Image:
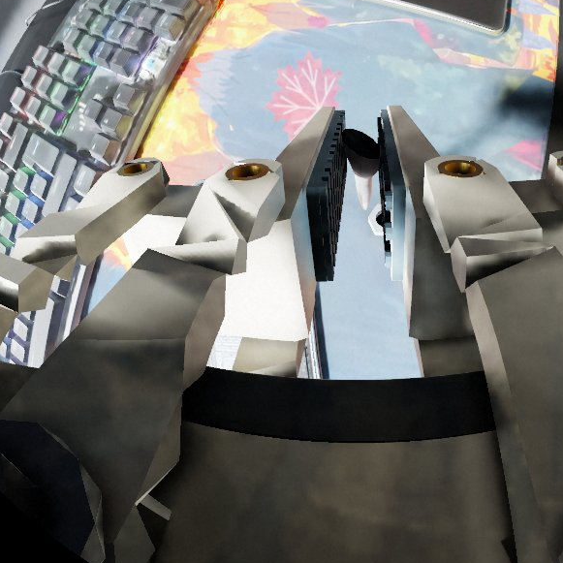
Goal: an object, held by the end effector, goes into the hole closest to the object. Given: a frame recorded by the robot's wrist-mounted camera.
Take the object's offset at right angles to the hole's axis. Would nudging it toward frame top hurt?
Yes

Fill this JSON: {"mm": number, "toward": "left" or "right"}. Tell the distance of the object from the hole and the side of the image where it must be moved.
{"mm": 9.9, "toward": "right"}
